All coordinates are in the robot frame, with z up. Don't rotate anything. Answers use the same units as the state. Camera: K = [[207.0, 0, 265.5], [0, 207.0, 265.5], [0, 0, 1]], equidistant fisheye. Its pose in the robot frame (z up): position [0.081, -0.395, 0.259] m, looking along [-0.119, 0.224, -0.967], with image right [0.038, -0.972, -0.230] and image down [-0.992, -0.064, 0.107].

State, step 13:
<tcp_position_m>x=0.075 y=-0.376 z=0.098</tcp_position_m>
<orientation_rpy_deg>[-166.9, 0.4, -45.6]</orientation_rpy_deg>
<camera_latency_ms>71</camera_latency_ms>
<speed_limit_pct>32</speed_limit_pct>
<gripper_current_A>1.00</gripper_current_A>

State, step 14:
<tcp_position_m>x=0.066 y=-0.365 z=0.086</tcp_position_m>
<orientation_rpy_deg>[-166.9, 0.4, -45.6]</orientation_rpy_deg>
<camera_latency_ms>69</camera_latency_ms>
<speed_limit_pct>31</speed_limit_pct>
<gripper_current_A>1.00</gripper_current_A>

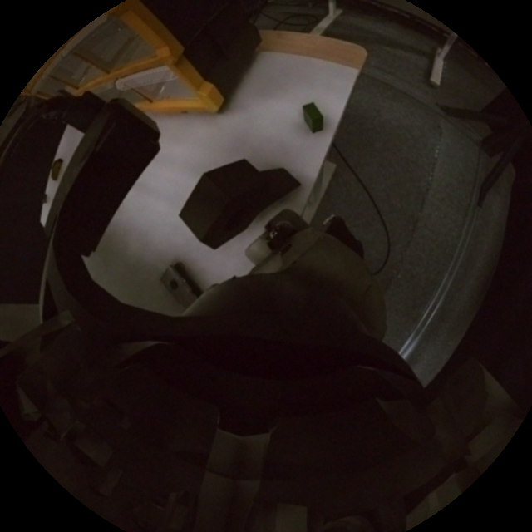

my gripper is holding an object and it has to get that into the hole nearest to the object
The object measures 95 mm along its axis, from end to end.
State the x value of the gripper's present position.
0.066 m

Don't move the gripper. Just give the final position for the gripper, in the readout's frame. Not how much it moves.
x=0.066 y=-0.365 z=0.086
